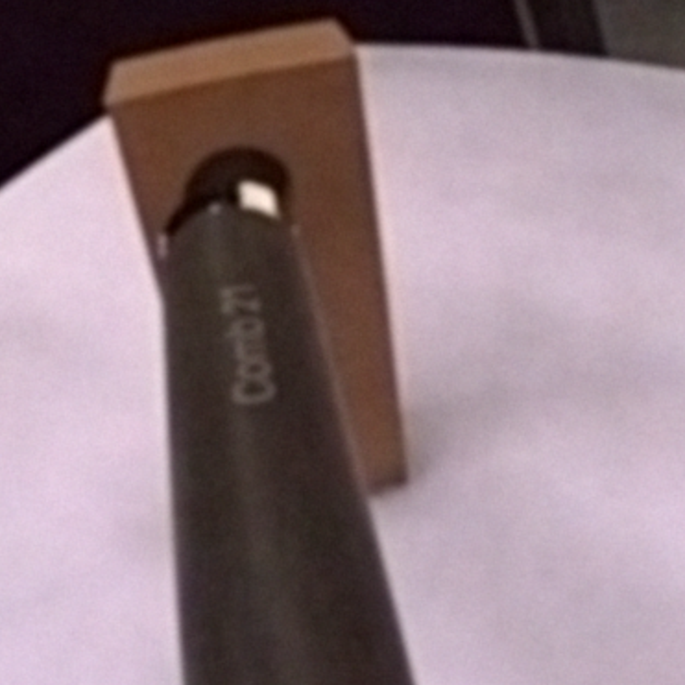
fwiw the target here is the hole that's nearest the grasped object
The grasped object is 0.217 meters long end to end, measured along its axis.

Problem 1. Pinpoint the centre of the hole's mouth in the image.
(238, 197)
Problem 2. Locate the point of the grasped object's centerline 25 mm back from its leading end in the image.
(242, 333)
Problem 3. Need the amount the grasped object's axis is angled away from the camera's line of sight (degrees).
28.4
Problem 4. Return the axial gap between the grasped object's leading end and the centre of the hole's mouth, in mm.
34
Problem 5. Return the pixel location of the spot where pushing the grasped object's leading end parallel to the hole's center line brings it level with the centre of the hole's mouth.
(218, 162)
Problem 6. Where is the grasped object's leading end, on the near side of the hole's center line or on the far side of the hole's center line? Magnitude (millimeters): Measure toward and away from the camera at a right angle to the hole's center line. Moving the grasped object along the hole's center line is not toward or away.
7 mm to the near side
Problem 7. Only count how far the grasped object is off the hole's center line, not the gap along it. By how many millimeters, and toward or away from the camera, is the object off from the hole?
7 mm toward the camera.
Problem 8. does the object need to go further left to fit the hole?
no
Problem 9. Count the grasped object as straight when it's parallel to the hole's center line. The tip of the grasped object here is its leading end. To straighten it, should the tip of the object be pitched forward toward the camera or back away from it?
The tip should be pitched back away from the camera.
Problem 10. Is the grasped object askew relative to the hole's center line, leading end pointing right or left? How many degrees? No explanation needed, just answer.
0.3° left
